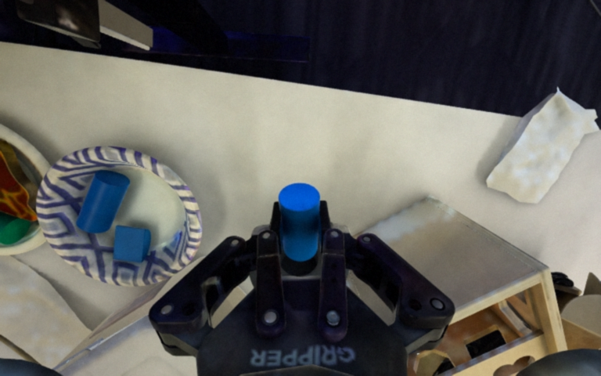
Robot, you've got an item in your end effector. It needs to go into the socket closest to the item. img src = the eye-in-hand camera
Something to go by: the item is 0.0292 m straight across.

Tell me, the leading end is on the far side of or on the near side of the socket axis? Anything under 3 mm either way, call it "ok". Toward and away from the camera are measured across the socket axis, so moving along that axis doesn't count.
Far side
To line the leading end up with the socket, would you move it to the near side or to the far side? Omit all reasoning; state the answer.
Near side
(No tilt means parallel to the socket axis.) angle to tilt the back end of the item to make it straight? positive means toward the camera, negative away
+7°
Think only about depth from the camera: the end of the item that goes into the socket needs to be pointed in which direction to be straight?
Away from the camera
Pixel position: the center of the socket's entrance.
[298, 256]
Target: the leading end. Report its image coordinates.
[300, 246]
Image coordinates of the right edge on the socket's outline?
[318, 256]
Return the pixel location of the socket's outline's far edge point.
[298, 239]
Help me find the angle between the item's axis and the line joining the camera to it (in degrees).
35
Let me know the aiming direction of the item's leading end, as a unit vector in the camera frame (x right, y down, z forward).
[0.02, 0.75, 0.66]
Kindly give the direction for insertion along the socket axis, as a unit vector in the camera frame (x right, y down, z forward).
[0.00, 0.67, 0.74]
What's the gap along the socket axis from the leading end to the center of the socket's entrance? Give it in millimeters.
11.3 mm
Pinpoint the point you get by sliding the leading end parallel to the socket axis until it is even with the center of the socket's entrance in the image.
[300, 252]
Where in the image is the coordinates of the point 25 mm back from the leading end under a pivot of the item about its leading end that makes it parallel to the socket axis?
[300, 231]
